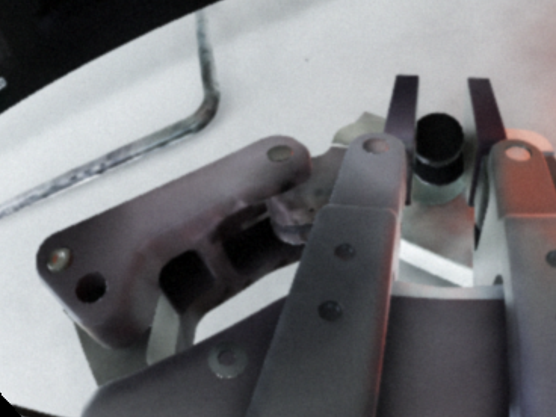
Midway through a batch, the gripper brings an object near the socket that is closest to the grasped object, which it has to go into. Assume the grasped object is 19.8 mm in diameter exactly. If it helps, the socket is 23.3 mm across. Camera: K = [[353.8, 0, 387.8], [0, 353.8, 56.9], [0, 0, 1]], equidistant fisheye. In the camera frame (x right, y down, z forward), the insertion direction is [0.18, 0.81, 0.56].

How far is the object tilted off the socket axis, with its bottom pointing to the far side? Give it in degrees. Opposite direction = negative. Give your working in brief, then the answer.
If it were straight, the object would be seen about 38° from end-on
It's seen about 19° from end-on
Its top leans 38 - 19 = 19° to the near side, so its bottom points to the far side
=> 19
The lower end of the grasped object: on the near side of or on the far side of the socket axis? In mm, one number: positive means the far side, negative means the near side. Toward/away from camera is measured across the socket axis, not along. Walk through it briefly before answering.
Bottom at [439, 160], socket at [433, 176]
Gap along the axis ≈ 3.8 mm
Pushed straight in, it lands at [439, 166]
Its miss has a component of 8.8 px to the far side
Scale that way ≈ 2.24 px/mm
Offset = 8.8 / 2.24 = 3.9 mm
=> 3.9
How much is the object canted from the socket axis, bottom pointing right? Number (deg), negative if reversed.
0
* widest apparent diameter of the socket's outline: 67 px
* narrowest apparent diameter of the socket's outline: 53 px
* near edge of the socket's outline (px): [437, 204]
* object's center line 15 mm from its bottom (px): [437, 144]
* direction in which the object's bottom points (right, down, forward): [0.15, 0.59, 0.79]
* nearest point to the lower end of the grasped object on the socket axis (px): [432, 170]
